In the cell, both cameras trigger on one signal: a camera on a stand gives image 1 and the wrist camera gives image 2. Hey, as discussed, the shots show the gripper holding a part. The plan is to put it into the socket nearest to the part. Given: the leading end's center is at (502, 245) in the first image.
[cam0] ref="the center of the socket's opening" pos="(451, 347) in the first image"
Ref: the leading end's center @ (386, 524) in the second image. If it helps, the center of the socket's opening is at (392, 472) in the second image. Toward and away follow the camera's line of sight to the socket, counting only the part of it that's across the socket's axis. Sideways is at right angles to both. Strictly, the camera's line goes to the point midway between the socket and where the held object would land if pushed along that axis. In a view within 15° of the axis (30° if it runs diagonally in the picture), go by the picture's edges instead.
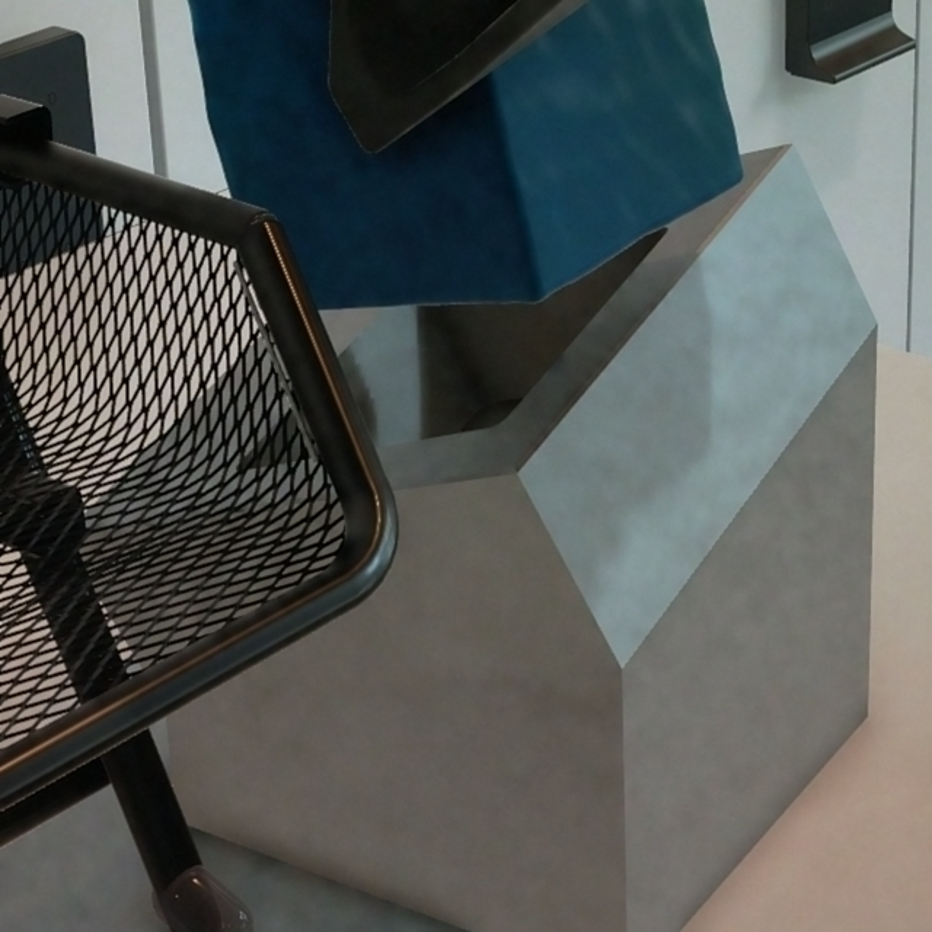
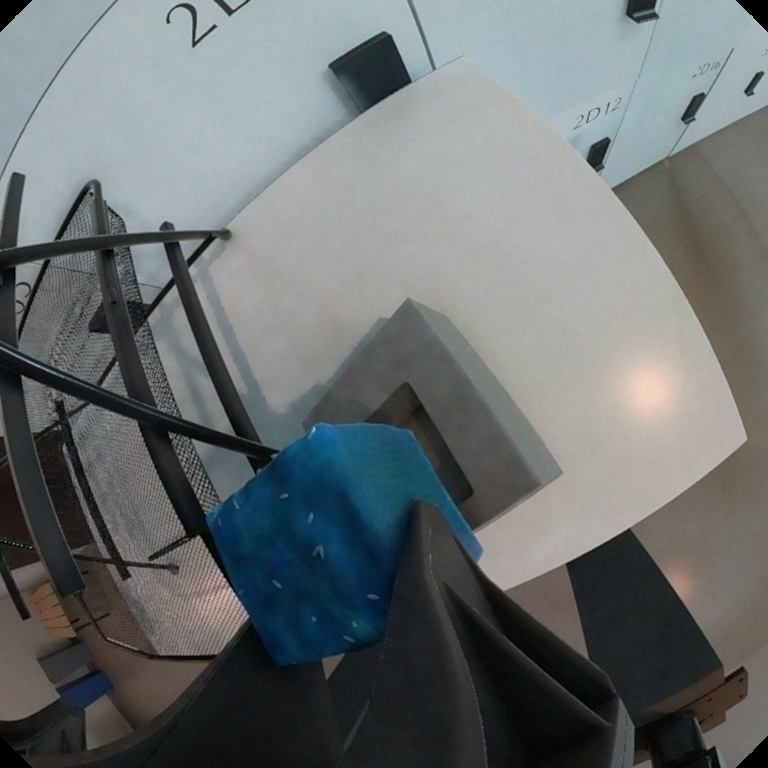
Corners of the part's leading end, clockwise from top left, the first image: (250, 313), (474, 189), (751, 178), (536, 311)
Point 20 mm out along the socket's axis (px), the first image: (398, 248)
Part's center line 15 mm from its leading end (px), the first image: (481, 156)
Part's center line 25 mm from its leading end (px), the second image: (354, 538)
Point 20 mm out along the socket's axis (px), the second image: (361, 475)
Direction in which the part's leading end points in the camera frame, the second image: [0.45, 0.14, 0.88]
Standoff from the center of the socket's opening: 17.5 mm
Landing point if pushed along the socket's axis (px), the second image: (412, 517)
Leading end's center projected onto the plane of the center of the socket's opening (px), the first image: (549, 336)
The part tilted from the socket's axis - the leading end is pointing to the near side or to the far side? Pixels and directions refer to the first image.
Near side
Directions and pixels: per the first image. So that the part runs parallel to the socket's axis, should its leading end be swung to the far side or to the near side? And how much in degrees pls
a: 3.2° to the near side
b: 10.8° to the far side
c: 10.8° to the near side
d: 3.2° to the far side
d
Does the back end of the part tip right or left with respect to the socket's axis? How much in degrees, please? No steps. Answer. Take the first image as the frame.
Right, 13.6°
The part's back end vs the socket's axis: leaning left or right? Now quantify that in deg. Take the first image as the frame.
Right, 13.6°
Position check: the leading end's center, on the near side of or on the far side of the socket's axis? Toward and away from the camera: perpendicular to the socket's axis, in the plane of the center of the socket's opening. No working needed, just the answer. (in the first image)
Near side
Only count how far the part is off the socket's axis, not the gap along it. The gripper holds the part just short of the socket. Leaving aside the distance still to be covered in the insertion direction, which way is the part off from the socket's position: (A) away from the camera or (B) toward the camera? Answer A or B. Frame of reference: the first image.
B
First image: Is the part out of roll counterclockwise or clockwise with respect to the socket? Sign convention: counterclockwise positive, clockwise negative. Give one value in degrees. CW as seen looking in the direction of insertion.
-2.6
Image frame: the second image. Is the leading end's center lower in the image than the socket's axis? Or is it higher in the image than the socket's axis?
Lower
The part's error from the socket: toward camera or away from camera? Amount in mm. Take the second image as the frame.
Toward camera, 6.2 mm.
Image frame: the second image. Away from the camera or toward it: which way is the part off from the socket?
toward
